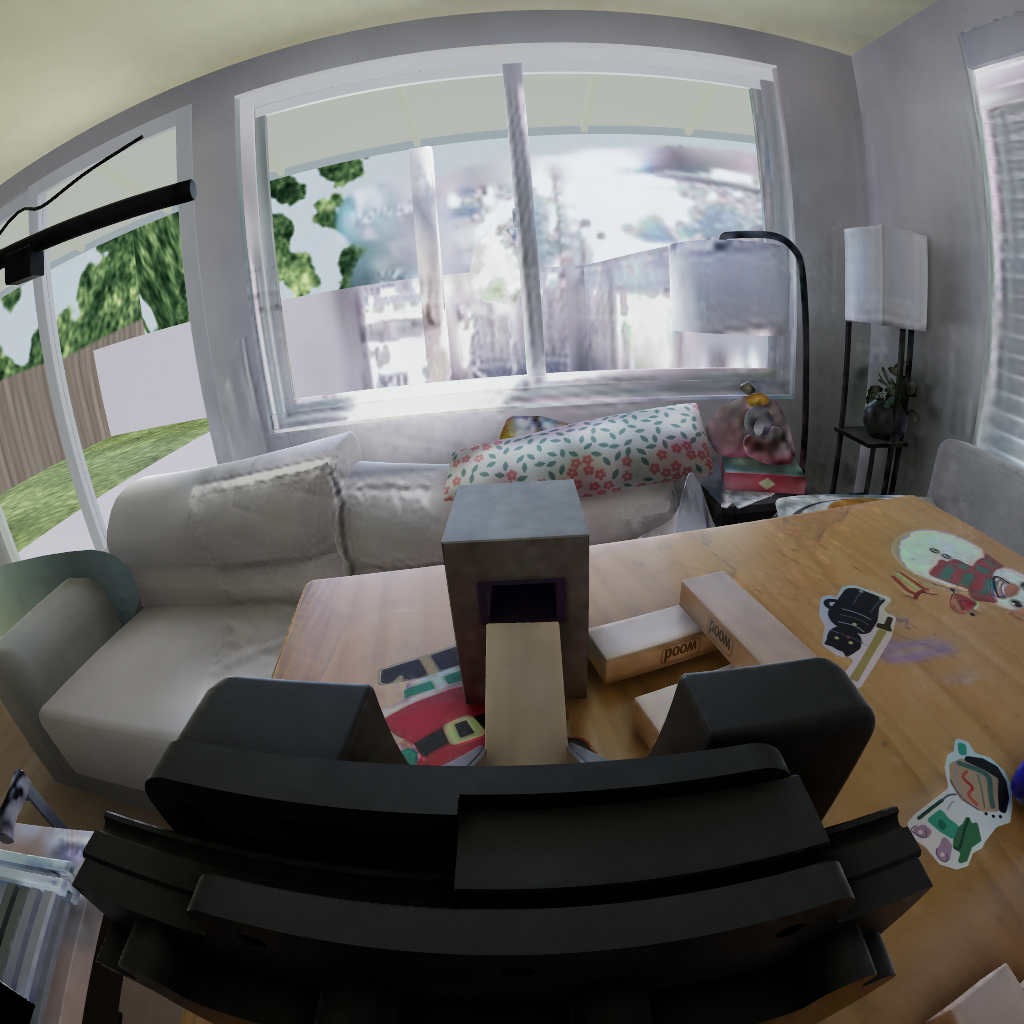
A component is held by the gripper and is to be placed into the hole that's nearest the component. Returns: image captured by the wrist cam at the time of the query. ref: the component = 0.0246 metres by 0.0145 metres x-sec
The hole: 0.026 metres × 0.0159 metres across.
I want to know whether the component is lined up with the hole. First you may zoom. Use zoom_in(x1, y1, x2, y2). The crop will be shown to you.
zoom_in(380, 480, 690, 790)
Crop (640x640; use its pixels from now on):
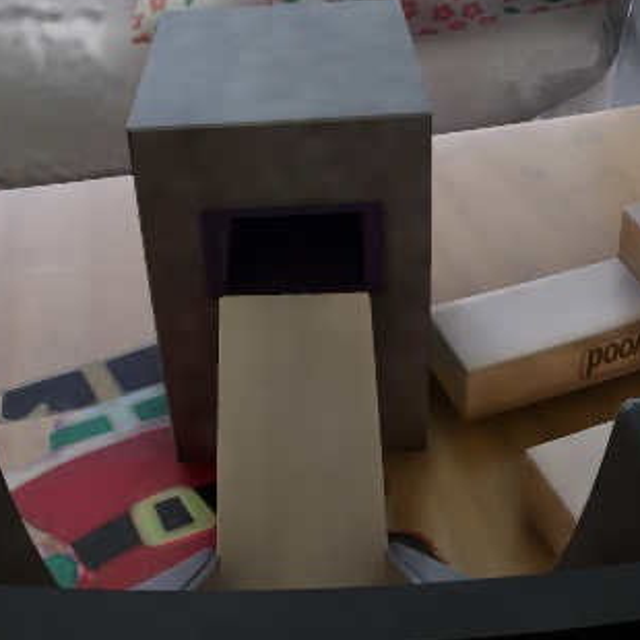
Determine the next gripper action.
Swing the component's rear end 24° towards the camera, pivoting on its leading end. Turn it 2° counterclockwise, as seen from its rear end. Move the component 2.3 mm towards the camera. Then slide it straight in.
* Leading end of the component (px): [294, 314]
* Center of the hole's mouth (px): [293, 252]
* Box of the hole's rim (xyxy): [217, 211, 366, 291]
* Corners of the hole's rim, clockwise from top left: [217, 218], [364, 211], [366, 285], [225, 291]
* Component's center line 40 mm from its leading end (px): [301, 540]
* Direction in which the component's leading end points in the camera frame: [-0.02, -0.73, 0.68]
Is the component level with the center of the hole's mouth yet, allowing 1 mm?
No
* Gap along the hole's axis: 15.6 mm
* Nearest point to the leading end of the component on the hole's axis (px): [294, 303]
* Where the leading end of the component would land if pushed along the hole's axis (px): [294, 263]
